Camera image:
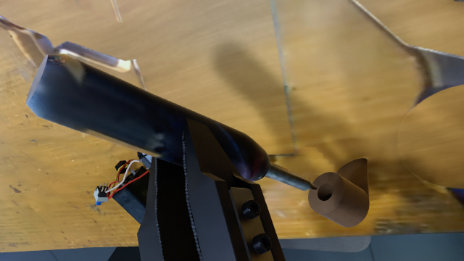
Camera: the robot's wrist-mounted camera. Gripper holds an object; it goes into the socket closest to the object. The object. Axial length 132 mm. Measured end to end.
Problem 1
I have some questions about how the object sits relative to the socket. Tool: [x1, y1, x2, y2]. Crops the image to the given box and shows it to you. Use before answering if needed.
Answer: [250, 130, 350, 230]
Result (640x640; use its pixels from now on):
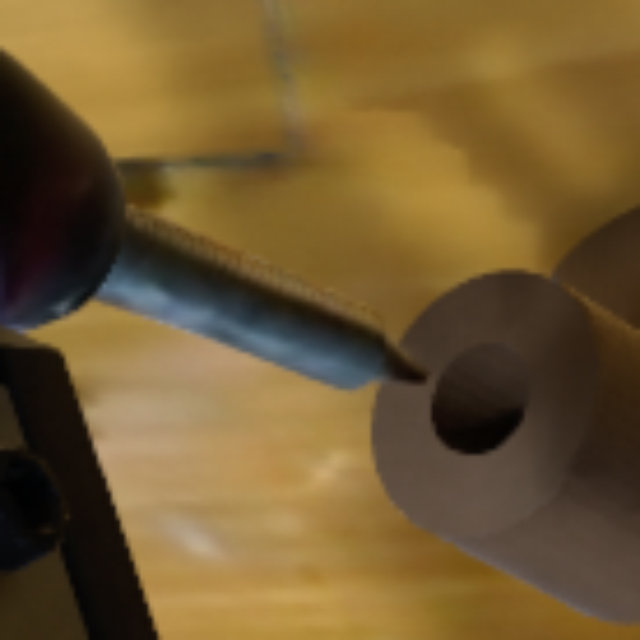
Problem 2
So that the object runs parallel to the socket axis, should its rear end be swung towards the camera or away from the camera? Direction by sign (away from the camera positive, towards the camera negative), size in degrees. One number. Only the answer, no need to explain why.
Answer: +5
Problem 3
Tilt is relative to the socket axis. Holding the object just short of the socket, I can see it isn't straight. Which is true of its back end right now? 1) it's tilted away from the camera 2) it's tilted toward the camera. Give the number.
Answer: 2
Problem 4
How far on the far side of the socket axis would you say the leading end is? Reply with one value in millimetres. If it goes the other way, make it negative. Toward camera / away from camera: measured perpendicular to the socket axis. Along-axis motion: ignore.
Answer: +3.9
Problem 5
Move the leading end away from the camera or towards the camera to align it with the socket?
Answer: Towards
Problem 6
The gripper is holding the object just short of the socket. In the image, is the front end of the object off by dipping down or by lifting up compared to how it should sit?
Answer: up
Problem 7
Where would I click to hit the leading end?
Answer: (425, 377)
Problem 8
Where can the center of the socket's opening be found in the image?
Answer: (479, 398)
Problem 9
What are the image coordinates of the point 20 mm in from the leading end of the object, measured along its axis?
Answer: (251, 308)
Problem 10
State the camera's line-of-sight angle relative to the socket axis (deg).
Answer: 44
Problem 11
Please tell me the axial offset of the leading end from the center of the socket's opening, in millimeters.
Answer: 2.2
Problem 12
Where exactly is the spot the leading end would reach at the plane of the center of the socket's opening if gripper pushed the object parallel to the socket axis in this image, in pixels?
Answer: (443, 387)
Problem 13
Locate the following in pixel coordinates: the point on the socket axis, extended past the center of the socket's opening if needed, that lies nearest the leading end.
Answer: (461, 388)
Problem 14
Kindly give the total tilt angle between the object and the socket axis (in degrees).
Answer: 7
